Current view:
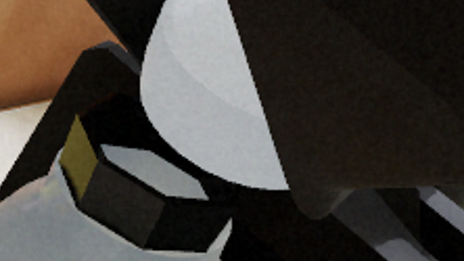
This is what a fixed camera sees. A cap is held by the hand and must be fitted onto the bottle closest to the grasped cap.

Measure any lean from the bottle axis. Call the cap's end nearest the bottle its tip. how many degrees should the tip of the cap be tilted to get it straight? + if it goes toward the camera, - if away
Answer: +12°

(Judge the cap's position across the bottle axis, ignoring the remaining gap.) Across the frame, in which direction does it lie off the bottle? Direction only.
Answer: right

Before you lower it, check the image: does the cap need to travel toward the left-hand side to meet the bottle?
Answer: Yes

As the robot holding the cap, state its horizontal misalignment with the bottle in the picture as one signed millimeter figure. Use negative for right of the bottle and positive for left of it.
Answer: -6.6 mm

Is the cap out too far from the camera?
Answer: Yes

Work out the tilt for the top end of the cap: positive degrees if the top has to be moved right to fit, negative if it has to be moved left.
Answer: +4°

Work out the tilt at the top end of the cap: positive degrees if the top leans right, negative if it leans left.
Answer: -4°

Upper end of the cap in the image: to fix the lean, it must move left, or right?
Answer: right
